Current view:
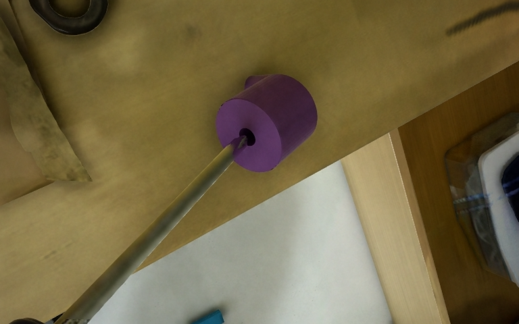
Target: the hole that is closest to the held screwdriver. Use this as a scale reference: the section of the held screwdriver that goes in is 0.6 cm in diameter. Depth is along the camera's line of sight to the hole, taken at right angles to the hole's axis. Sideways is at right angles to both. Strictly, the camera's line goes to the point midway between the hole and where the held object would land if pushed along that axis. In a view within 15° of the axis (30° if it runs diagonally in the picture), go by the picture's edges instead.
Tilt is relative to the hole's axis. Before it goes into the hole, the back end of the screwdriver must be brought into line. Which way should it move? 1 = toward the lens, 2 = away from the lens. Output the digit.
2

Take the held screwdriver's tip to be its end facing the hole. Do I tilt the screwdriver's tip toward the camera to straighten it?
Yes.

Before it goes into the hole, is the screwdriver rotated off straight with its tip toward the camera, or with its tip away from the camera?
It's rotated with its tip away from the camera.

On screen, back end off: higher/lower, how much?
Lower, 7°

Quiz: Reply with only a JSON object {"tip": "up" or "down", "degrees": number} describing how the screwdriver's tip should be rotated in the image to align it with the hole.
{"tip": "down", "degrees": 7}

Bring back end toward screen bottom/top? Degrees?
Toward screen top, 7°
